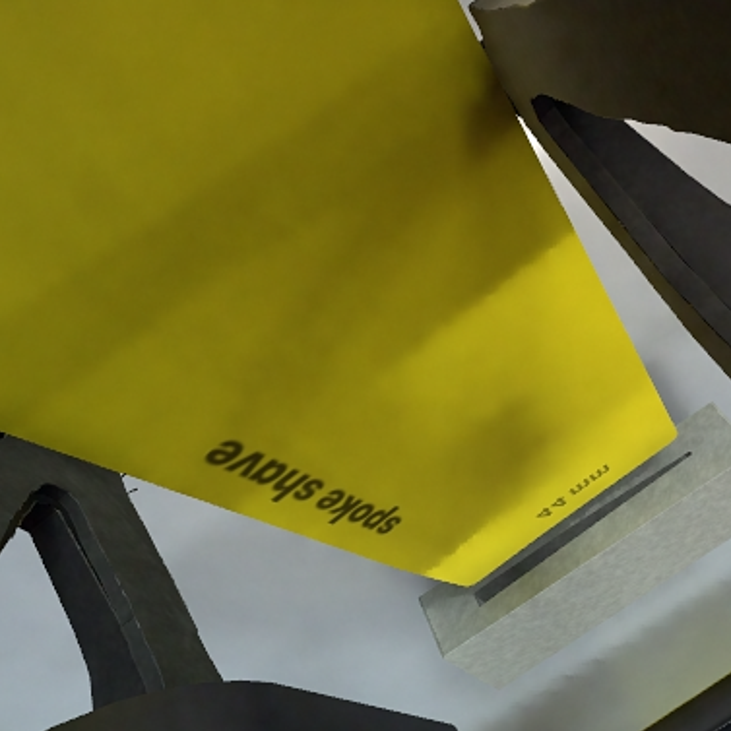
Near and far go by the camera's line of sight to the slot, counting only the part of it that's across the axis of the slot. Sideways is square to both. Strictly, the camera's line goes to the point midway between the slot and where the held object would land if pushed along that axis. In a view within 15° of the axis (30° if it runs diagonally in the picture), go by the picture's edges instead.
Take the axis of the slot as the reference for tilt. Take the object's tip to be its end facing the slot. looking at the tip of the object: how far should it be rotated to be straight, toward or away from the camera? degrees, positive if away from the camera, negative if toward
-9.1°
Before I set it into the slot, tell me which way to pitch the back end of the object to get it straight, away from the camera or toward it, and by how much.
Away from the camera by 9.1°
